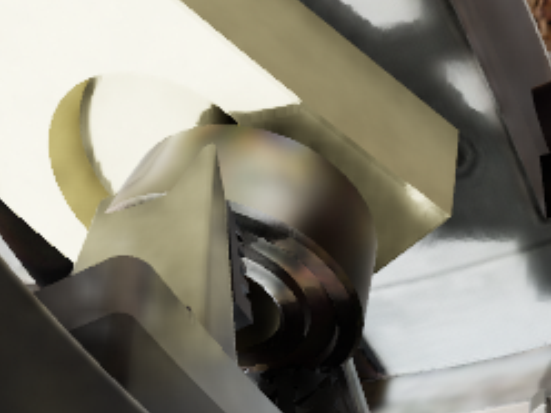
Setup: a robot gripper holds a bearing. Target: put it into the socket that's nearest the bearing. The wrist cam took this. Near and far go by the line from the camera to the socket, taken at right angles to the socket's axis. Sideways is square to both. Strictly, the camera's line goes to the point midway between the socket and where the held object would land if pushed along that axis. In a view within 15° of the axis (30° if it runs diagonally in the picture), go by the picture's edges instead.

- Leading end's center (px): (248, 229)
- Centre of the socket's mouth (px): (156, 189)
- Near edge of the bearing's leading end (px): (310, 144)
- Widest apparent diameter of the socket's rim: 262 px
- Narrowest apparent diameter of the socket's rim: 180 px
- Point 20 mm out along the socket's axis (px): (110, 249)
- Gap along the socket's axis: 3 mm
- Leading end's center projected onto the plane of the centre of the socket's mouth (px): (253, 220)
